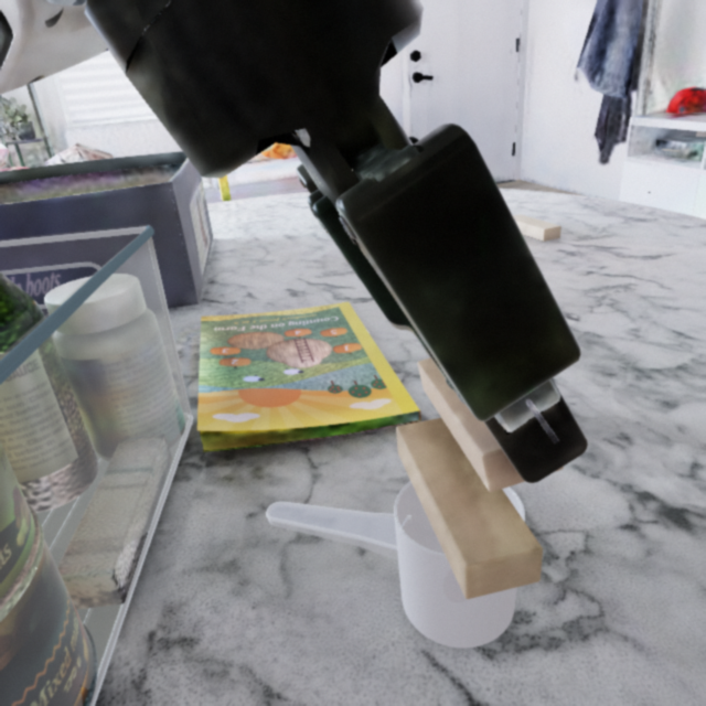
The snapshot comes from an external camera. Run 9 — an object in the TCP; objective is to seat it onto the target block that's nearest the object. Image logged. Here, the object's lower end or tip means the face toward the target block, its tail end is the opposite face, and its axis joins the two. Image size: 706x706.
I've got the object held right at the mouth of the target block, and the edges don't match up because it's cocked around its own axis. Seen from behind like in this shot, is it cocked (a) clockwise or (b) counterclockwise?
a

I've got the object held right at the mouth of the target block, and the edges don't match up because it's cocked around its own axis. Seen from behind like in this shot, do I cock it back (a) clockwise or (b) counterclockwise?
b

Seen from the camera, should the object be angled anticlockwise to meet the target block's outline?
Yes

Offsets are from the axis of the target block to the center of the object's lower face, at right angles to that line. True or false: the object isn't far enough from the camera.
False

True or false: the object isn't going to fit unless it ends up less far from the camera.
True

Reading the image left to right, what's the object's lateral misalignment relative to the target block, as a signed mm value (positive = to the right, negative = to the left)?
+8.2 mm

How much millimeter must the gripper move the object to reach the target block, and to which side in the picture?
8.2 mm to the left

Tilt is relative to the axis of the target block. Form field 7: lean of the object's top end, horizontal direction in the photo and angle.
Left, 11°

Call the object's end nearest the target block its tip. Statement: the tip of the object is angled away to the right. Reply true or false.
true

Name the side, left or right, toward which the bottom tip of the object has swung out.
right
